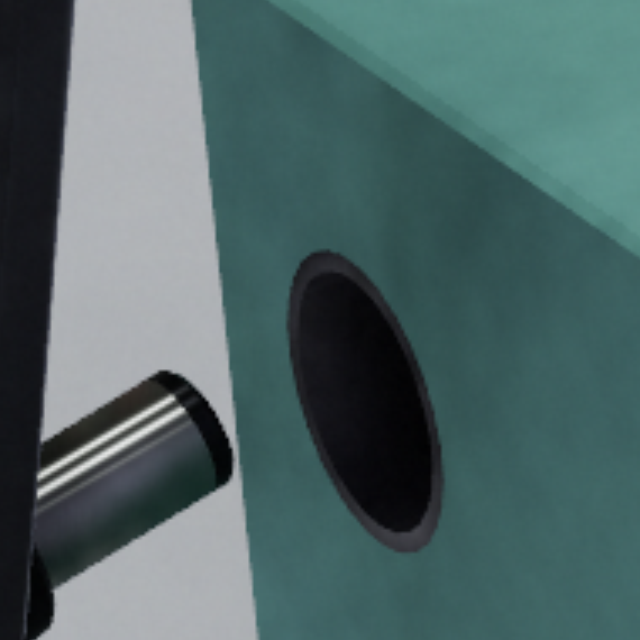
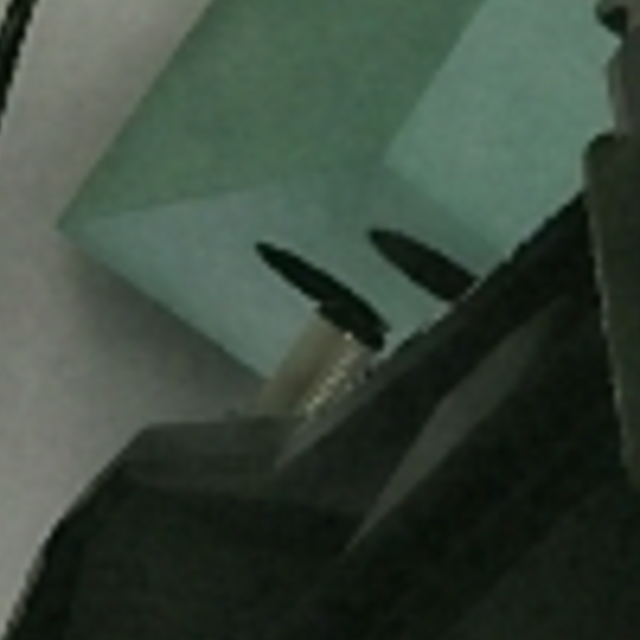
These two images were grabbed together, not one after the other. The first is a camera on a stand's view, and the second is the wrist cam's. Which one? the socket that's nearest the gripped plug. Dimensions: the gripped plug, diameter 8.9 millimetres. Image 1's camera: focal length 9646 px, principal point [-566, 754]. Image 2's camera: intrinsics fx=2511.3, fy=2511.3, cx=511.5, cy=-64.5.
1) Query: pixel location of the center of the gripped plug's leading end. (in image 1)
[200, 422]
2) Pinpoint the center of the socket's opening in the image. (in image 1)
[364, 402]
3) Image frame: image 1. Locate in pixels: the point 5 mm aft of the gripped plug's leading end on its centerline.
[102, 482]
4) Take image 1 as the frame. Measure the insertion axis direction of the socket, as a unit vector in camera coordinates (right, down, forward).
[0.90, -0.30, 0.30]
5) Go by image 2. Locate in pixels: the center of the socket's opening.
[445, 281]
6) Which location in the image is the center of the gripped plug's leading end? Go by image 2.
[356, 318]
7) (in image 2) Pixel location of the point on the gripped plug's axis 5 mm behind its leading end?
[316, 380]
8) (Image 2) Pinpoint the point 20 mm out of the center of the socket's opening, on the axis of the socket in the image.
[290, 527]
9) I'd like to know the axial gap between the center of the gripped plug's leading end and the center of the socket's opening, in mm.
5.8 mm
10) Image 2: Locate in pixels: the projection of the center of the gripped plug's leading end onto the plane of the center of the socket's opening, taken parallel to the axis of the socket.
[400, 250]
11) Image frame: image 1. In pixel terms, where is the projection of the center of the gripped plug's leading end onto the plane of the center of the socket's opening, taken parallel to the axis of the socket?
[321, 382]
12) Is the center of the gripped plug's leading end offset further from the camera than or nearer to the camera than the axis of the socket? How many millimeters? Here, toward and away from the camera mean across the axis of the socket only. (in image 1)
Further, 3.6 mm
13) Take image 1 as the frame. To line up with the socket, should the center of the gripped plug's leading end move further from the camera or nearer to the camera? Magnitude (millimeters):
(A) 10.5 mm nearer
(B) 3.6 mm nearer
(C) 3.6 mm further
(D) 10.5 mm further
B
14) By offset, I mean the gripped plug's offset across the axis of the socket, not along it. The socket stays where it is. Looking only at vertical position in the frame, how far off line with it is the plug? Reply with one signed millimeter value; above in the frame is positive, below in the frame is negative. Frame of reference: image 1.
+1.3 mm
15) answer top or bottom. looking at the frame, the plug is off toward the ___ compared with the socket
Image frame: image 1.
top
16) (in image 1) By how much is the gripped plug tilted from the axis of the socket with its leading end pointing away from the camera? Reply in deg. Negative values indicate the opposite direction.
-4
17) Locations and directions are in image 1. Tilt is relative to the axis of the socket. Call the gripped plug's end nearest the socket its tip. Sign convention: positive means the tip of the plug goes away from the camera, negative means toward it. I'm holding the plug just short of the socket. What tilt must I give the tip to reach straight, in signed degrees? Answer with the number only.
4
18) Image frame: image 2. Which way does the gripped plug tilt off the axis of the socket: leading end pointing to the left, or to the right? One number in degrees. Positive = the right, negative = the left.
1
